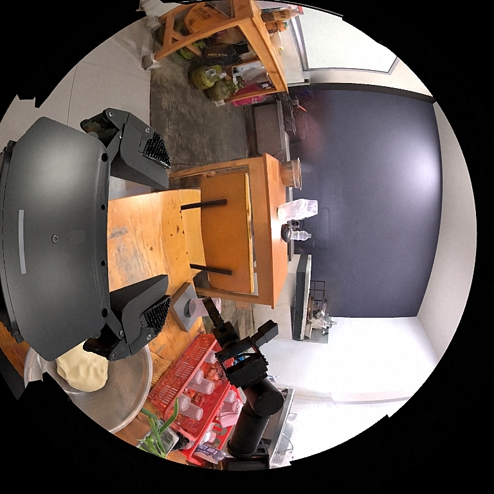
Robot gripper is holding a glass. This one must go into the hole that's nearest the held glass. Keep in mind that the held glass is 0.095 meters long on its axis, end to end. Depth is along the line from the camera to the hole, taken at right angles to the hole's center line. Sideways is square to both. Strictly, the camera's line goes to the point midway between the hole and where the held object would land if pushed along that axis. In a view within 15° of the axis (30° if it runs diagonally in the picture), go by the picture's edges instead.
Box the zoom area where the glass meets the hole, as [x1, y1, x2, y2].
[170, 260, 270, 360]
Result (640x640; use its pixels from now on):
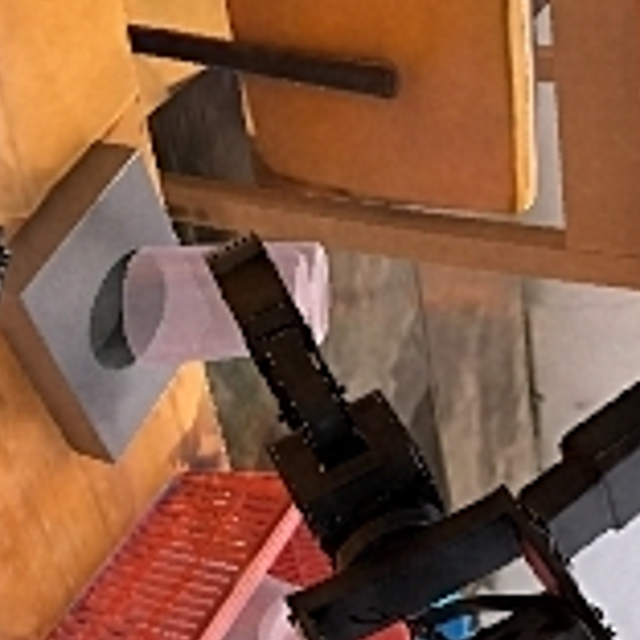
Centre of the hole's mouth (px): [129, 309]
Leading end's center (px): [145, 306]
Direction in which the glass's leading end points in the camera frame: [-0.99, 0.14, 0.07]
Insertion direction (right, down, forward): [-0.94, -0.03, 0.35]
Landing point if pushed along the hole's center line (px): [125, 301]

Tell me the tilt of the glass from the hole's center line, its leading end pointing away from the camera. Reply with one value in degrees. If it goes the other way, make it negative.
-11.4

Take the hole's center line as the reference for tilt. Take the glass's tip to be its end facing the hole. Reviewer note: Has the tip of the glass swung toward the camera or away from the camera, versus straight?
The tip has swung 11.4° toward the camera.

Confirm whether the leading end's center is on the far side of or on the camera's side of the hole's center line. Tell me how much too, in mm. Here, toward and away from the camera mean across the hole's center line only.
Can't tell exactly from this view: somewhere between 14.0 mm to the camera's side and 2.0 mm to the far side. I'd look again from closer, or from another side.

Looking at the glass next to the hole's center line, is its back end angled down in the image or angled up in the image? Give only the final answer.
Up

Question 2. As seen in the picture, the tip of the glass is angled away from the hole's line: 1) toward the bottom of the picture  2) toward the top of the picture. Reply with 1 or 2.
1
